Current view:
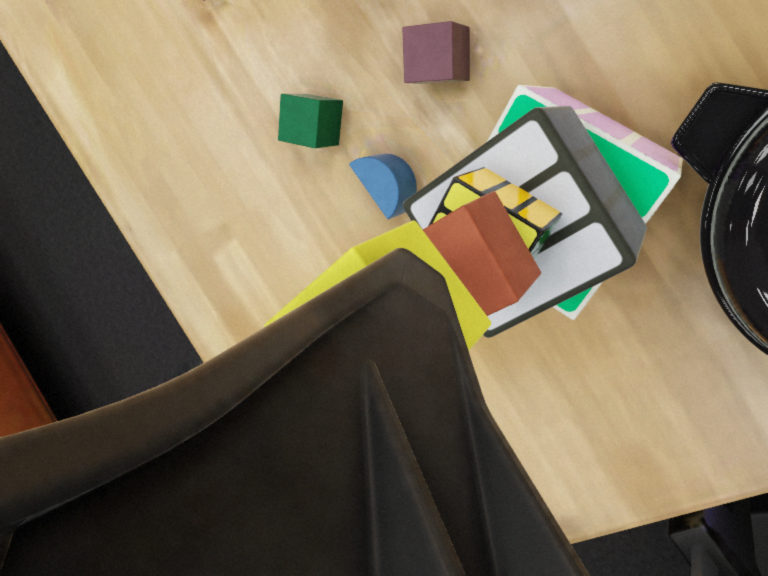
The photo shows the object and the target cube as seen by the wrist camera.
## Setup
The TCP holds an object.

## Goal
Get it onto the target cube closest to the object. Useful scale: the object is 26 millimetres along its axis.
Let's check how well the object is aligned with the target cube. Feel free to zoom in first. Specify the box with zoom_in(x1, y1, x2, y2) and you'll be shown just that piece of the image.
zoom_in(210, 140, 560, 490)
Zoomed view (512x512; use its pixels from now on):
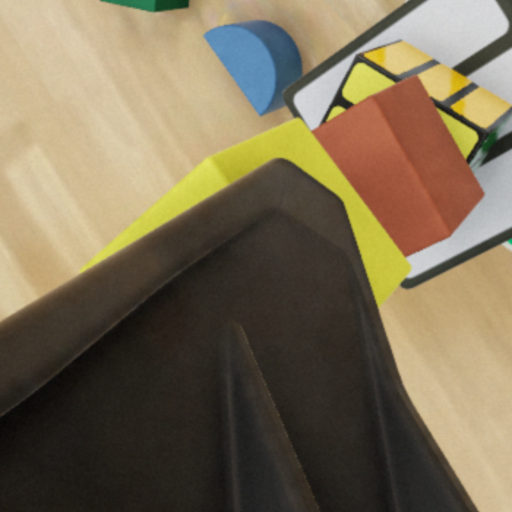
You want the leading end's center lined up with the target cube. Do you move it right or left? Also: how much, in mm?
0 mm
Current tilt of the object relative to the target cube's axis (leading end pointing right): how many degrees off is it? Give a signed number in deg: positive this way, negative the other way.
-0.2
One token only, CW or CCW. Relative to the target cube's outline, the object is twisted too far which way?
CCW
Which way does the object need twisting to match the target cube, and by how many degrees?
Clockwise, 7.7°
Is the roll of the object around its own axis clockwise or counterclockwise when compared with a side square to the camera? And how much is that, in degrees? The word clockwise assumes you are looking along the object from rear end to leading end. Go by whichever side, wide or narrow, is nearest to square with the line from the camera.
0.1 degrees counterclockwise
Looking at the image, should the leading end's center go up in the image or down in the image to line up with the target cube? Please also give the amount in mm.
0 mm
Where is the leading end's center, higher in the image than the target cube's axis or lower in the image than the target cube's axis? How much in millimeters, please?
0 mm
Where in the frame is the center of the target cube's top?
[346, 200]
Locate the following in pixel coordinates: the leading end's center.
[291, 240]
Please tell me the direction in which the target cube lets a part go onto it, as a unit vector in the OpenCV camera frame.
[0.45, -0.28, 0.85]
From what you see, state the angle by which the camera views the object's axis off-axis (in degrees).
30.3
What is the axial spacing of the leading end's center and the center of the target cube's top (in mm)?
22
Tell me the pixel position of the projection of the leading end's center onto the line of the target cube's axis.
[290, 241]
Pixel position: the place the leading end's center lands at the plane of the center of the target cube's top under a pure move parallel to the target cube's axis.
[347, 199]
